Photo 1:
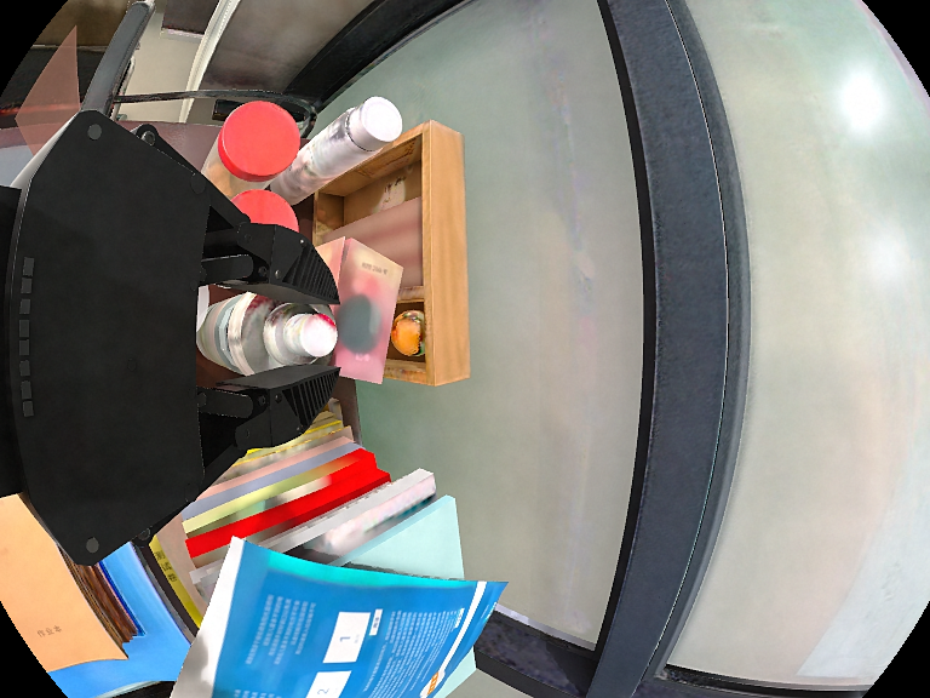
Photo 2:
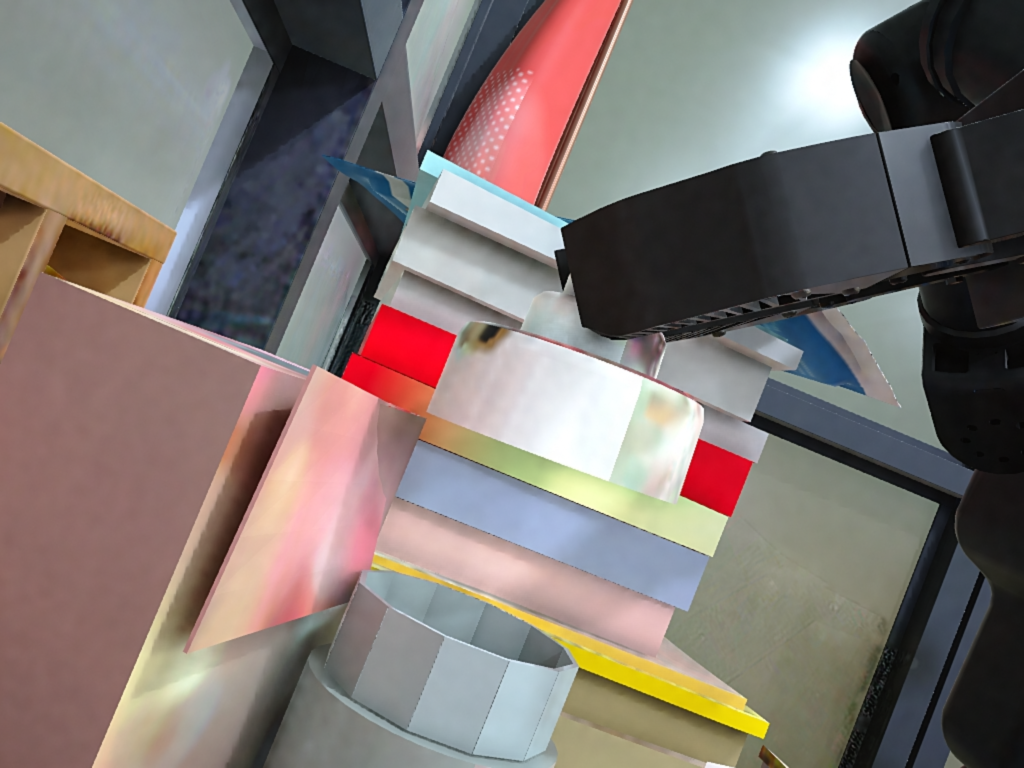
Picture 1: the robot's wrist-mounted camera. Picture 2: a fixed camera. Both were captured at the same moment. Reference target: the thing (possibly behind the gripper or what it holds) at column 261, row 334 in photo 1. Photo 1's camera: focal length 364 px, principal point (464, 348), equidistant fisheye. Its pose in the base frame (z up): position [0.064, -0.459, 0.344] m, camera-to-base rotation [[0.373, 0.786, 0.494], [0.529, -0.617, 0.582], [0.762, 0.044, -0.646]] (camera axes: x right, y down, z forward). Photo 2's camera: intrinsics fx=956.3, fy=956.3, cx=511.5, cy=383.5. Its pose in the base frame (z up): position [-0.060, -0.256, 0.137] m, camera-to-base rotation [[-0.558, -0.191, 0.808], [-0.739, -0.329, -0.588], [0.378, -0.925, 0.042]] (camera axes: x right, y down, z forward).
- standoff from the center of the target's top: 41 mm
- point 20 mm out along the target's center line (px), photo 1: (270, 334)
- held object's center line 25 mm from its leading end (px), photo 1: (293, 334)
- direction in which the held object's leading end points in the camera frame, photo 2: [-0.35, 0.94, -0.04]
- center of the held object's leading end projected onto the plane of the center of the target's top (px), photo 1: (256, 333)
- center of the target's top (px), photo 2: (468, 617)
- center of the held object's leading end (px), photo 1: (276, 334)
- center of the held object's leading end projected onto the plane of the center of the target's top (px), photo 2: (482, 623)
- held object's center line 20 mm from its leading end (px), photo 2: (579, 376)
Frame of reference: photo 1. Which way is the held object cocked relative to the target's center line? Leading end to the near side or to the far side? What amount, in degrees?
1.9° to the near side
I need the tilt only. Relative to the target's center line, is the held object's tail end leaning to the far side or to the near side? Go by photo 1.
far side
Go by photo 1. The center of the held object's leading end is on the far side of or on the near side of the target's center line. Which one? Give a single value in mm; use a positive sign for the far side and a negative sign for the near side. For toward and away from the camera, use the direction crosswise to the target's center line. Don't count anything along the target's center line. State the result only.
-4
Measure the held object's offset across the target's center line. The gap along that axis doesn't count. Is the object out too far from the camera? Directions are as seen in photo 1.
No
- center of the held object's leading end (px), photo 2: (550, 457)
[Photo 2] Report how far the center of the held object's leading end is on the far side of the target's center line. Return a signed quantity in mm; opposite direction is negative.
0
